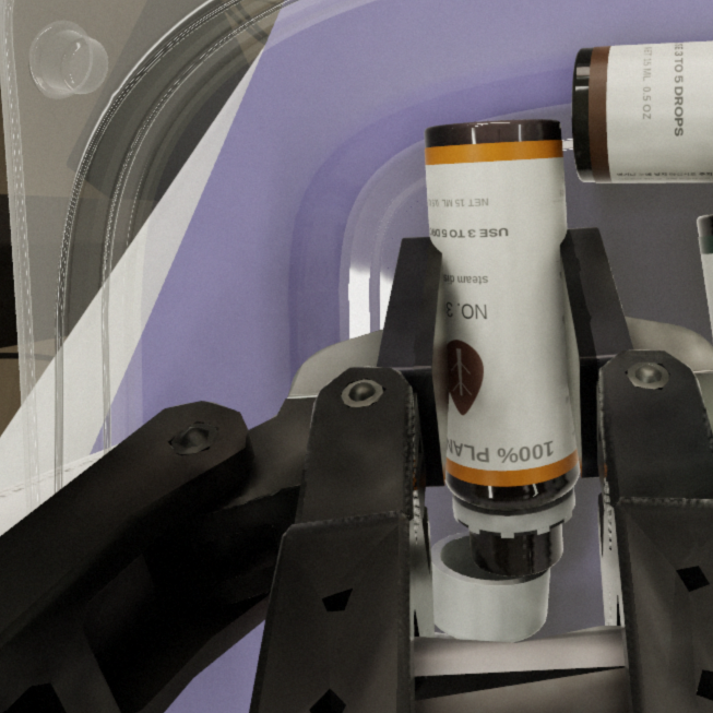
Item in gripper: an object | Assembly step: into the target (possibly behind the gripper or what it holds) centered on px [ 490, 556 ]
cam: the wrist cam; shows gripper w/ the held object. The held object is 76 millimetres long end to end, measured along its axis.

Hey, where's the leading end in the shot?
(516, 552)

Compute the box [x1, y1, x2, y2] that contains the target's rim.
[440, 534, 540, 580]

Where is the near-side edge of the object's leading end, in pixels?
(516, 577)

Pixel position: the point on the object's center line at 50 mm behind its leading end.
(501, 271)

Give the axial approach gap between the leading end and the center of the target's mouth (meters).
0.0013 m

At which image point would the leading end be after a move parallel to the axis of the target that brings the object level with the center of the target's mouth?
(516, 559)

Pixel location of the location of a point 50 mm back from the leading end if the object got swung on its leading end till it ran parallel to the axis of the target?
(534, 269)

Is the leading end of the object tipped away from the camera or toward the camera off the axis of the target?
away

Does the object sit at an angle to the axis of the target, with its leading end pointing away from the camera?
yes

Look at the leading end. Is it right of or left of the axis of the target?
right

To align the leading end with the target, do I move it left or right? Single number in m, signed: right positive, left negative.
-0.0047

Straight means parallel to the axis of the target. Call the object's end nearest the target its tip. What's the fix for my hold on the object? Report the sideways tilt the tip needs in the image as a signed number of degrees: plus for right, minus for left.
-7°

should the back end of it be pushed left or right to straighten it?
right

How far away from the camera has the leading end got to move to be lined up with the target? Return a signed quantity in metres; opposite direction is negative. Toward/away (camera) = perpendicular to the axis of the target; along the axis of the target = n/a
0.0005
